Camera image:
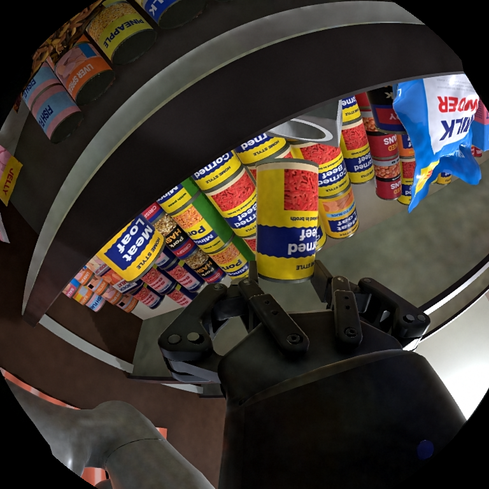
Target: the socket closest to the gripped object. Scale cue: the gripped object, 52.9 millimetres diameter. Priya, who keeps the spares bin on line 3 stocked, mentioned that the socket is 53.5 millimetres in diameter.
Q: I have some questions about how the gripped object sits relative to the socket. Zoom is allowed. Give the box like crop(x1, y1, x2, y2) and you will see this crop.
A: crop(180, 40, 430, 290)
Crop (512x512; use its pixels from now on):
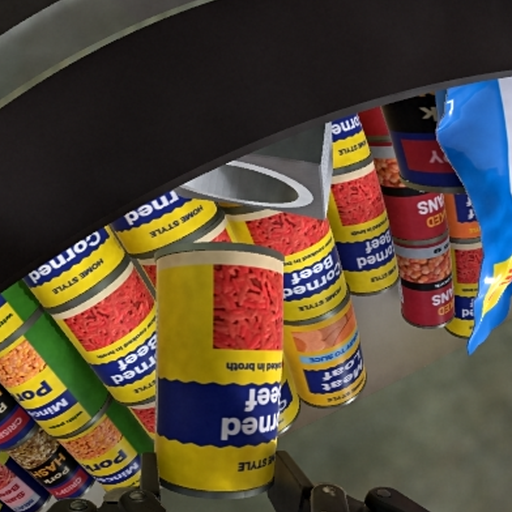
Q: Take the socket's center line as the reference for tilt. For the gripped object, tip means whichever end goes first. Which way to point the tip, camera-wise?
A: Toward the camera.
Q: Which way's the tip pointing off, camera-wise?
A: Away from the camera.
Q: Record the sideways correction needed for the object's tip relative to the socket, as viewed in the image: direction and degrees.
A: Right, 11°
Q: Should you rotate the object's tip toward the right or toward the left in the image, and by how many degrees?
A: Toward the right, 11°
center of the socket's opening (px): (233, 184)
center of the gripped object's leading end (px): (219, 256)
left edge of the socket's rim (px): (168, 173)
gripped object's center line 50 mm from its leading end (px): (218, 377)
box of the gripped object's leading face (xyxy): [154, 241, 284, 267]
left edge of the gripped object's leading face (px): (155, 256)
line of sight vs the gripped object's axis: 79°
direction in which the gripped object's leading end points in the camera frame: [0.00, -0.98, -0.21]
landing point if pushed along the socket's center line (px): (232, 184)
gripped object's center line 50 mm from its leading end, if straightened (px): (196, 372)
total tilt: 13°
